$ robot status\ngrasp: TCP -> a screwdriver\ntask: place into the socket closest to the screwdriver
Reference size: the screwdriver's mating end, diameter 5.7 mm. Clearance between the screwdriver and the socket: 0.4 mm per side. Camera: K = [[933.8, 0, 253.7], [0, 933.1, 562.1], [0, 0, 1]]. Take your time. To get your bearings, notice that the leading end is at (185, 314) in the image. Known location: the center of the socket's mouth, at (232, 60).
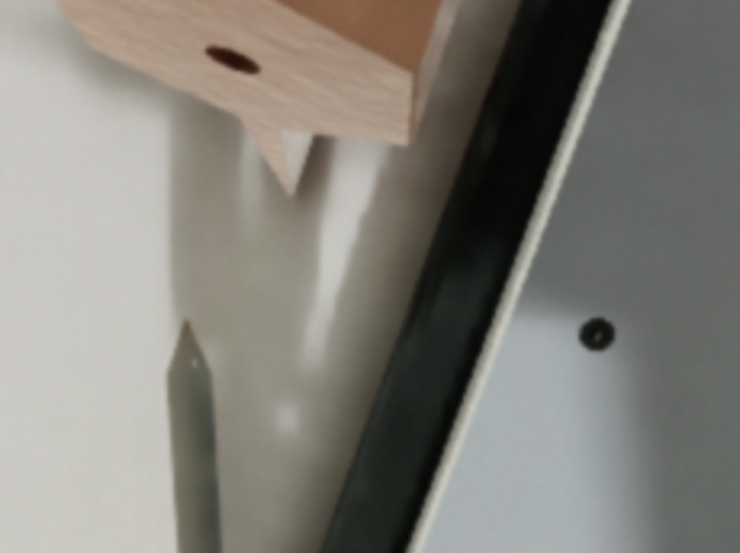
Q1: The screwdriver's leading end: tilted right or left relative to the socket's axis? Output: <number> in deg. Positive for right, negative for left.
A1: -21
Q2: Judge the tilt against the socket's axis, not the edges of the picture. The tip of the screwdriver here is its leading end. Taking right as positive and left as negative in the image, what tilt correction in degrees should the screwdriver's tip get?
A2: 21°
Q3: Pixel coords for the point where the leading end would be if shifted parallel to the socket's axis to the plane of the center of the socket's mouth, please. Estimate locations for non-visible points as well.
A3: (258, 76)
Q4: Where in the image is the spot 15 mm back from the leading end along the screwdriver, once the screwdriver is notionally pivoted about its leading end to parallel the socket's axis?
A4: (148, 436)
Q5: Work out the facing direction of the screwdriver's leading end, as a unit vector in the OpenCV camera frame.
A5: [-0.04, -0.97, -0.23]
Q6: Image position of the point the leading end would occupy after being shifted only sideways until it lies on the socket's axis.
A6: (159, 304)
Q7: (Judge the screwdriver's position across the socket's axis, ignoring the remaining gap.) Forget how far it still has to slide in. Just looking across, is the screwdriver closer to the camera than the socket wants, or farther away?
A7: farther away
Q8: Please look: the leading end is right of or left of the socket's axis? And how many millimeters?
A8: 3.2 mm right
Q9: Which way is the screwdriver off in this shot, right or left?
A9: It's off to the right.
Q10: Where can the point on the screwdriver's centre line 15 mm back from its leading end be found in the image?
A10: (192, 442)
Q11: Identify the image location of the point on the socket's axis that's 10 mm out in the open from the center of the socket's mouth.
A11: (205, 152)
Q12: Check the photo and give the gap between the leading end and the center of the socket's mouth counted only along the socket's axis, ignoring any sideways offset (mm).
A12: 27.3
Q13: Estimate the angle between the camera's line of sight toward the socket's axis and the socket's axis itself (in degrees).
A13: 74
